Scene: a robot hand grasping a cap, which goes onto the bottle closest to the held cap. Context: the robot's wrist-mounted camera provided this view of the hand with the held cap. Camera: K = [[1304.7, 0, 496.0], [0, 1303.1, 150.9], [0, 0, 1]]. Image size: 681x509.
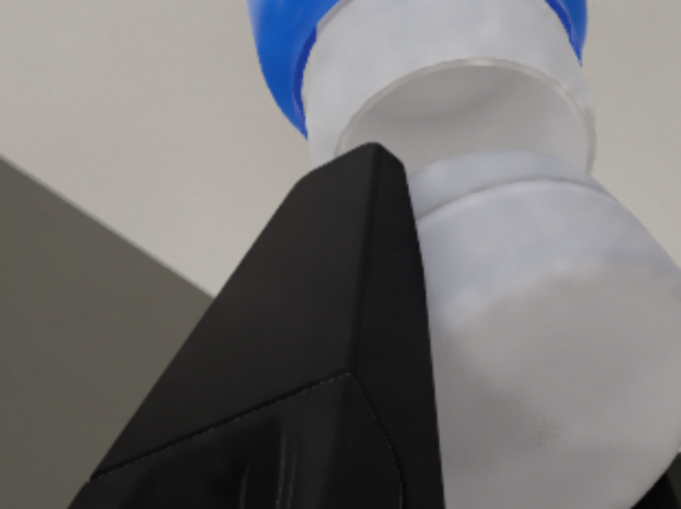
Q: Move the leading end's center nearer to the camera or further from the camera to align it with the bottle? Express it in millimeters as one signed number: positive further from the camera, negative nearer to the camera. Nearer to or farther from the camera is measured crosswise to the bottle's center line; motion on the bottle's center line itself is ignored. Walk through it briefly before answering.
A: Leading end at (457, 312), bottle at (462, 165)
Gap along the axis ≈ 19.9 mm
Pushed straight on, it lands at (428, 191)
Its miss has a component of 16.0 px further from the camera
Scale that way ≈ 6.33 px/mm
Offset = 16.0 / 6.33 = 2.5 mm
Answer: -2.5

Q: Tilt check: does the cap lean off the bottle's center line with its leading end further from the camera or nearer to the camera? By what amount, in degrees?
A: 5° further

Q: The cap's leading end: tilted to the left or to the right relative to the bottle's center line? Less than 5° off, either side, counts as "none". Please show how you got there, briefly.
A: Leading end at (457, 312)
20 mm back along its center line: (546, 429)
If it were straight, that would be at (494, 462)
The difference has a component of 58.2 px to the right
At about 10.48 px/mm, that's 58.2 / 10.48 = 5.6 mm
Its tail end leans asin(5.6 / 20) = 16° that way, so its leading end points to the left
Answer: Left

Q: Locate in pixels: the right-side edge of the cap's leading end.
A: (620, 233)

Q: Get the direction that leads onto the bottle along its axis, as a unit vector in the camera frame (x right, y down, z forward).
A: [-0.20, -0.63, 0.75]

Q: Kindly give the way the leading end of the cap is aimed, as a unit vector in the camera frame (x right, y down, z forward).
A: [-0.44, -0.47, 0.76]

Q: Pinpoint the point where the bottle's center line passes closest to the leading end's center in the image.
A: (495, 285)
